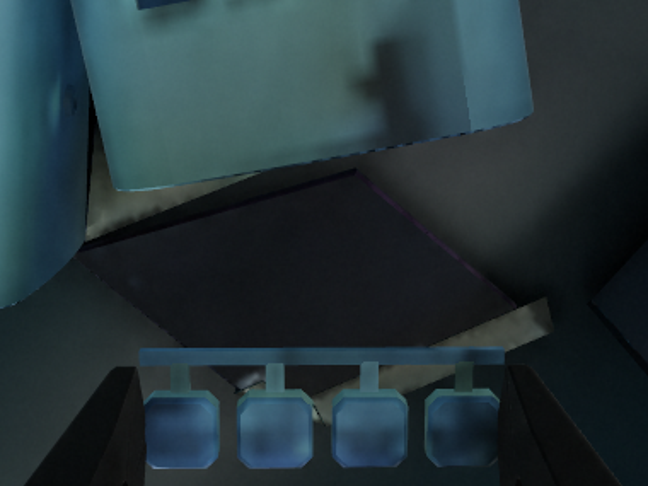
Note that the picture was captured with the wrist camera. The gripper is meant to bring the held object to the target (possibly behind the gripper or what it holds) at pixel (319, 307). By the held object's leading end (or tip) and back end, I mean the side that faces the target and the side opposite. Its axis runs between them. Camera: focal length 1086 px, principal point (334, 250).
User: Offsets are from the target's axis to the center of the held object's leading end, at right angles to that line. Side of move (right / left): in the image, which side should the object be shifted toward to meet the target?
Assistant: Left

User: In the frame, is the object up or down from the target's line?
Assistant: It's up from the line in the frame.
